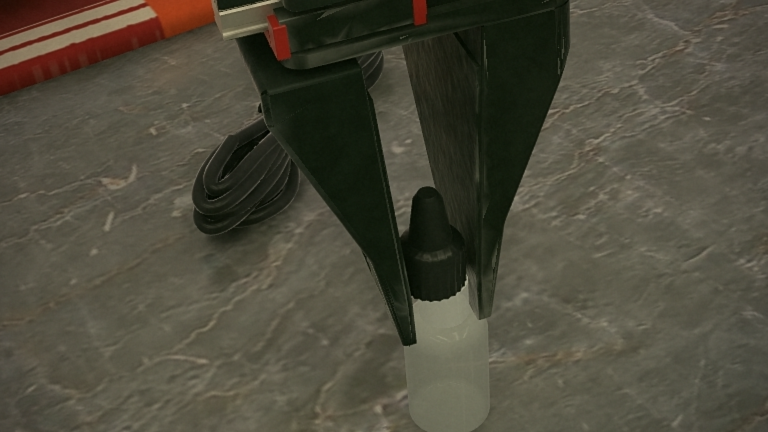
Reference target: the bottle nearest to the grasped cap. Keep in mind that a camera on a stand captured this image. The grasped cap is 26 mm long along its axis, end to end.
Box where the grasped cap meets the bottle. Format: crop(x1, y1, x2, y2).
crop(340, 160, 510, 330)
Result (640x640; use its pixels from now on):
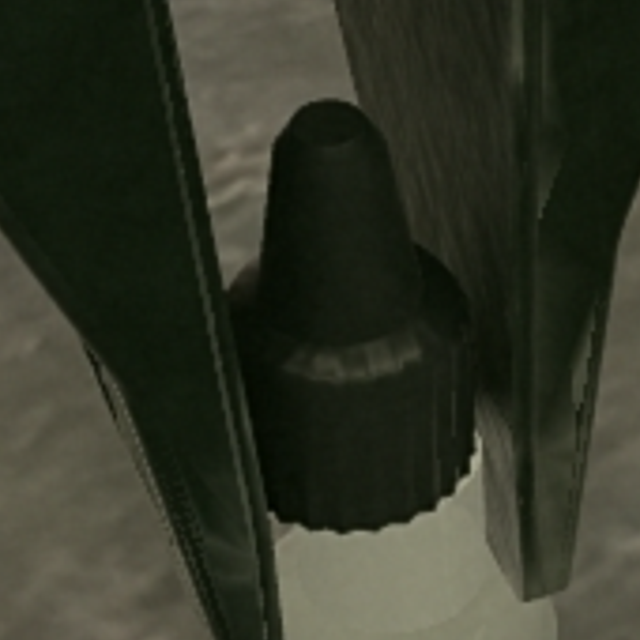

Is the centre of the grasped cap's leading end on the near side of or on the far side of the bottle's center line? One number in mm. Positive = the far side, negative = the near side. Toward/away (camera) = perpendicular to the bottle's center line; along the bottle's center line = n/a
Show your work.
Lower end at (351, 450), bottle at (385, 451)
Gap along the axis ≈ 0.8 mm
Pushed straight on, it lands at (352, 460)
Its miss has a component of 6.7 px to the near side
Scale that way ≈ 11.11 px/mm
Offset = 6.7 / 11.11 = 0.6 mm
=> -0.6

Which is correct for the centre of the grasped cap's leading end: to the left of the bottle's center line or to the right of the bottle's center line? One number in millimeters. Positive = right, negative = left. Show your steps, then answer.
Lower end at (351, 450), bottle at (385, 451)
Gap along the axis ≈ 0.8 mm
Pushed straight on, it lands at (352, 460)
Its miss has a component of 34.2 px left
Scale that way ≈ 16.44 px/mm
Offset = 34.2 / 16.44 = 2.1 mm
=> -2.1

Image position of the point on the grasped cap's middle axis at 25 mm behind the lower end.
(328, 129)

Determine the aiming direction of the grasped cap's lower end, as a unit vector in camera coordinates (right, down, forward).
[0.07, 0.77, 0.63]

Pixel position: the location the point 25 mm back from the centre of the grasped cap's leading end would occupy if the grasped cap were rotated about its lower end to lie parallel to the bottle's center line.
(332, 132)
